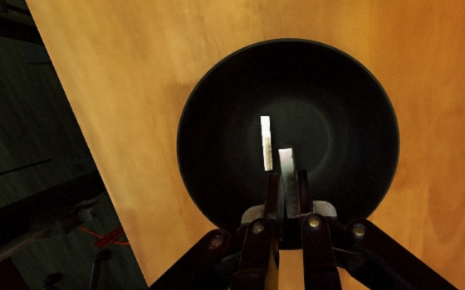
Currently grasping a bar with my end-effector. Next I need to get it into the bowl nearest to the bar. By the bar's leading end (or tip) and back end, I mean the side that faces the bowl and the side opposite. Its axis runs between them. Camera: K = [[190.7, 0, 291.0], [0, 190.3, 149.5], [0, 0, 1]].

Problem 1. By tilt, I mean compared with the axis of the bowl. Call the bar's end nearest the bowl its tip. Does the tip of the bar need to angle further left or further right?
Further left
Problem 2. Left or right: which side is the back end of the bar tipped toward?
Left
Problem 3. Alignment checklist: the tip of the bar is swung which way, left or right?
right
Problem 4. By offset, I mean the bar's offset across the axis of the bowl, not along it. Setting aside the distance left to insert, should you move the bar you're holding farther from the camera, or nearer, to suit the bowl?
Nearer
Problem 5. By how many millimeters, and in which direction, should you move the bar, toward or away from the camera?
9.5 mm toward the camera
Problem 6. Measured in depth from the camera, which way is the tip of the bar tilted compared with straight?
Toward the camera
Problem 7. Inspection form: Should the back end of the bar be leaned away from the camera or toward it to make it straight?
The back end should be leaned 5° toward the camera.
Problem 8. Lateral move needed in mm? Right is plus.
2.1 mm
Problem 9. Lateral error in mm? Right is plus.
-2.1 mm
